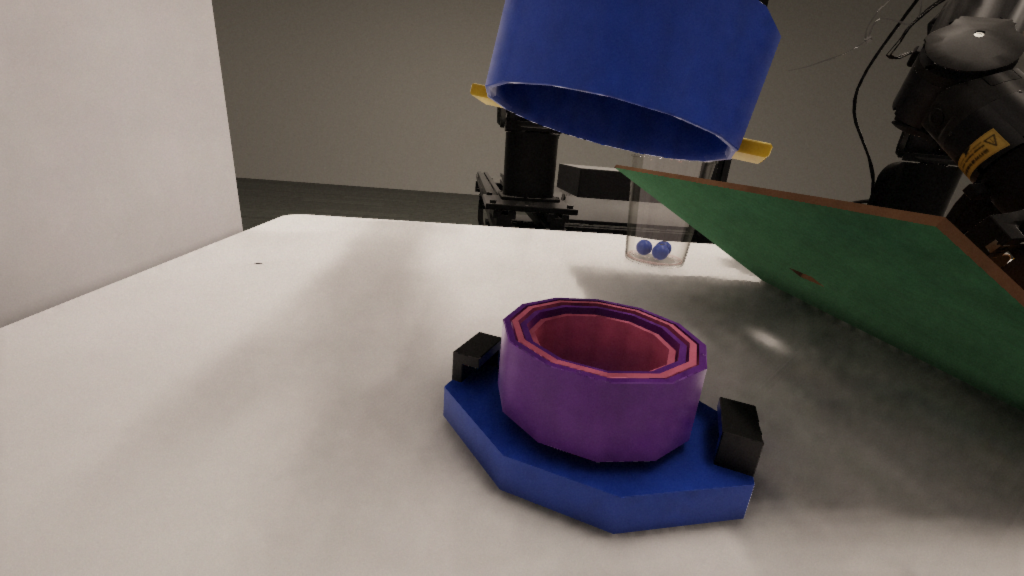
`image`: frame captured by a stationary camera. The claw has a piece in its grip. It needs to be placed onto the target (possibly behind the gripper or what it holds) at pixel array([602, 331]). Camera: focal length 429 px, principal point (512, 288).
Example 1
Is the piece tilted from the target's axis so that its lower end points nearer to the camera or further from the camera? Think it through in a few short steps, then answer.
If it were straight, the piece would be seen about 93° from end-on
It's seen about 100° from end-on
Its back end leans 100 - 93 = 7° further from the camera, so its lower end points nearer to the camera
=> nearer
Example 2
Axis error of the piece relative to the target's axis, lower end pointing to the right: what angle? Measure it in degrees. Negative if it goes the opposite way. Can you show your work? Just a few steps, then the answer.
Lower end at (605, 127)
30 mm back along its center line: (639, 13)
If it were straight, that would be at (622, 6)
The difference has a component of 18.3 px to the right
At about 3.83 px/mm, that's 18.3 / 3.83 = 4.8 mm
Its back end leans asin(4.8 / 30) = 9° that way, so its lower end points to the left
=> -9
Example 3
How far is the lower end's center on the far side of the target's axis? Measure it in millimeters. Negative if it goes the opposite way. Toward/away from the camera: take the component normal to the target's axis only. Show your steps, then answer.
Lower end at (605, 127), target at (602, 331)
Gap along the axis ≈ 60.1 mm
Pushed straight on, it lands at (577, 321)
Its miss has a component of 6.4 px further from the camera
Scale that way ≈ 1.16 px/mm
Offset = 6.4 / 1.16 = 5.5 mm
=> 5.5
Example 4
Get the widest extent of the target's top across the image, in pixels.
210 px
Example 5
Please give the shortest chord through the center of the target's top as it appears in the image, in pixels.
79 px
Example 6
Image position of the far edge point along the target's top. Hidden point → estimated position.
(604, 300)
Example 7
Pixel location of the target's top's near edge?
(598, 380)
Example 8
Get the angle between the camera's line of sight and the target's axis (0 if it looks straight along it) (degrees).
68°
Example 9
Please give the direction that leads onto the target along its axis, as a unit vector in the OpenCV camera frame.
[-0.08, 0.95, 0.31]
